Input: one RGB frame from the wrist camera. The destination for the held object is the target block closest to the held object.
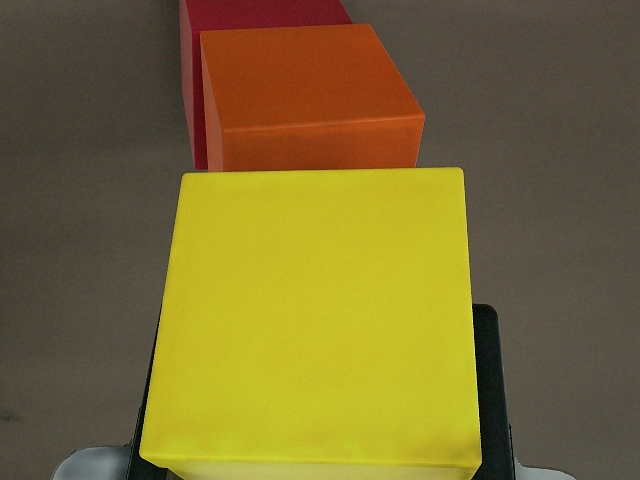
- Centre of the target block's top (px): (320, 203)
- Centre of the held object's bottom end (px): (331, 233)
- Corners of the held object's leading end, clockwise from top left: (181, 170), (463, 164), (445, 281), (238, 281)
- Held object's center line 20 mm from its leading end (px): (327, 326)
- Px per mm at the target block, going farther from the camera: 2.9
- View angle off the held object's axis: 62 degrees
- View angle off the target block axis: 43 degrees
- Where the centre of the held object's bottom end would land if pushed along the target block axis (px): (299, 142)
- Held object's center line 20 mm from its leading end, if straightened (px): (357, 306)
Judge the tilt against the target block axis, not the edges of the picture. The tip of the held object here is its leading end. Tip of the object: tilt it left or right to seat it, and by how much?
Left by 19°
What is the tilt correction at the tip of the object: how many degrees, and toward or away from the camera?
15° away from the camera
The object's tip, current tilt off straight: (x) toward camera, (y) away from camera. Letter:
x
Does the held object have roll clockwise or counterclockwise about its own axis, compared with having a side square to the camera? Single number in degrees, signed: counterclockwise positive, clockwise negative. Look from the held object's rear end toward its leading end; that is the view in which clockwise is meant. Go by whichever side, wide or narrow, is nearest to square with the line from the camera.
6
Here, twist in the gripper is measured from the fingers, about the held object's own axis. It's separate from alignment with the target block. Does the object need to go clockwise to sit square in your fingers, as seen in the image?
Yes
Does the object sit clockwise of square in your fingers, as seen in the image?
No
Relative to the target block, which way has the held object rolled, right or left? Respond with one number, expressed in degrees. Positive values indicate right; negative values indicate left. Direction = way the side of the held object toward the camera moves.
-11
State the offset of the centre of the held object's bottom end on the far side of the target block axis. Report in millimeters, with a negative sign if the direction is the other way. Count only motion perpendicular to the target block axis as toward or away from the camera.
-20.5
